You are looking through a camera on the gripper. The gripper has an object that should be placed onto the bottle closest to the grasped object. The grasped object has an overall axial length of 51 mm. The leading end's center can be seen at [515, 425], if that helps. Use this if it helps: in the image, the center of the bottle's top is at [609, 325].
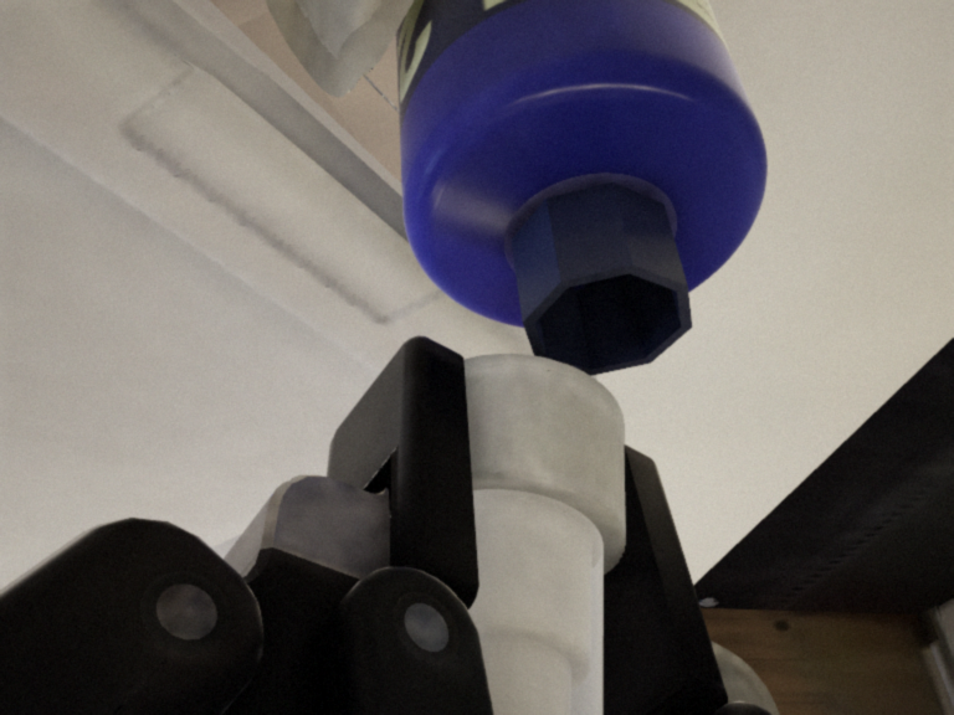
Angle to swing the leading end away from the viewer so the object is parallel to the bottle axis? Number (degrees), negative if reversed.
-7

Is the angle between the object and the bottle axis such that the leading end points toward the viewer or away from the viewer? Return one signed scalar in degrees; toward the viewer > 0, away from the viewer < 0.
-7

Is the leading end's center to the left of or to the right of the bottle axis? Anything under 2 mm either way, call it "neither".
left

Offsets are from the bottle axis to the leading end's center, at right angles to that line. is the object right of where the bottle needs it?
no

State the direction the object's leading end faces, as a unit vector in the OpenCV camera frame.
[0.09, -0.74, 0.67]

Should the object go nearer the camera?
Yes

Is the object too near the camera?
No

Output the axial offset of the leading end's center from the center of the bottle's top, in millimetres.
8.7

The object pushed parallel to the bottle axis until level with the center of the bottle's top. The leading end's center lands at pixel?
[508, 370]

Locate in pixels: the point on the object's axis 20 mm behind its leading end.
[504, 565]

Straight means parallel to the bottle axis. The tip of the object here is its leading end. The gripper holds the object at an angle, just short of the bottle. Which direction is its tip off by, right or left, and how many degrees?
Right, 9 degrees

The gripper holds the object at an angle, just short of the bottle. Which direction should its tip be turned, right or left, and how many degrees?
Left, 9 degrees

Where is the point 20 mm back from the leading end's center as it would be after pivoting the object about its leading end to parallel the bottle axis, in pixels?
[533, 573]

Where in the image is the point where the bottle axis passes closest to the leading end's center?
[621, 381]
